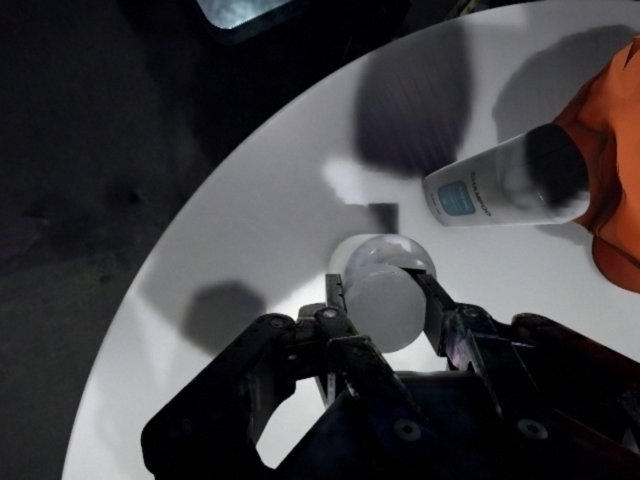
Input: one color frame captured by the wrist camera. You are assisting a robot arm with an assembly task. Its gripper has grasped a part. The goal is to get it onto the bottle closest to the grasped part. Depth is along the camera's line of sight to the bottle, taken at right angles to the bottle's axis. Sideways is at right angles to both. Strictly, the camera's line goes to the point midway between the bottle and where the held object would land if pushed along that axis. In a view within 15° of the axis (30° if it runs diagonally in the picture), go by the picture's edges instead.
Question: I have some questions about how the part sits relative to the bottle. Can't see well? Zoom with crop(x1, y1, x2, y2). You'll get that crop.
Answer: crop(280, 210, 470, 400)
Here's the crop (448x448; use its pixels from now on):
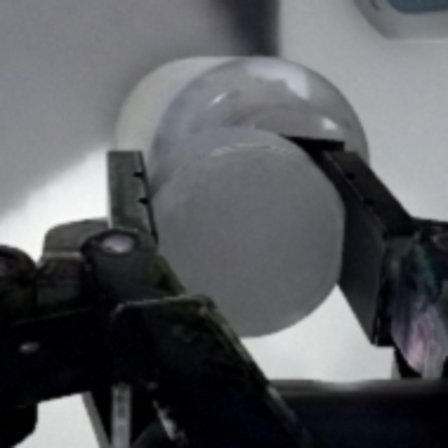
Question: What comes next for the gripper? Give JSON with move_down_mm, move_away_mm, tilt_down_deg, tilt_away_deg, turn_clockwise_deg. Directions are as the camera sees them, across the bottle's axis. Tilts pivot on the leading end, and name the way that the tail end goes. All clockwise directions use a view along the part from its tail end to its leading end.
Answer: {"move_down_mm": -11.4, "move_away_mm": 12.3, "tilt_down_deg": -13, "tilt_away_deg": -2, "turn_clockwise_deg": 0}
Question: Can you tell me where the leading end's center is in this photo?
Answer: [229, 210]
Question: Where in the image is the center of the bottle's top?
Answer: [294, 184]
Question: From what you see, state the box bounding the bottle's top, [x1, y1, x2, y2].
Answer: [222, 110, 365, 258]
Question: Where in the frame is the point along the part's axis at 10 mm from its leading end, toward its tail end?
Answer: [239, 230]
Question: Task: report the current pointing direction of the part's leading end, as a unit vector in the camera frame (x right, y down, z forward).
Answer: [-0.02, -0.23, 0.97]
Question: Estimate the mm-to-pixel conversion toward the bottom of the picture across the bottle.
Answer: 4.6
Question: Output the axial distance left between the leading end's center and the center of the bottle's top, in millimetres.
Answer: 6.7
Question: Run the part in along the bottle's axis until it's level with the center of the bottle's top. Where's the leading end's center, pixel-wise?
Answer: [221, 204]
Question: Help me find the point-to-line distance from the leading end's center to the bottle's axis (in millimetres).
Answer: 16.7
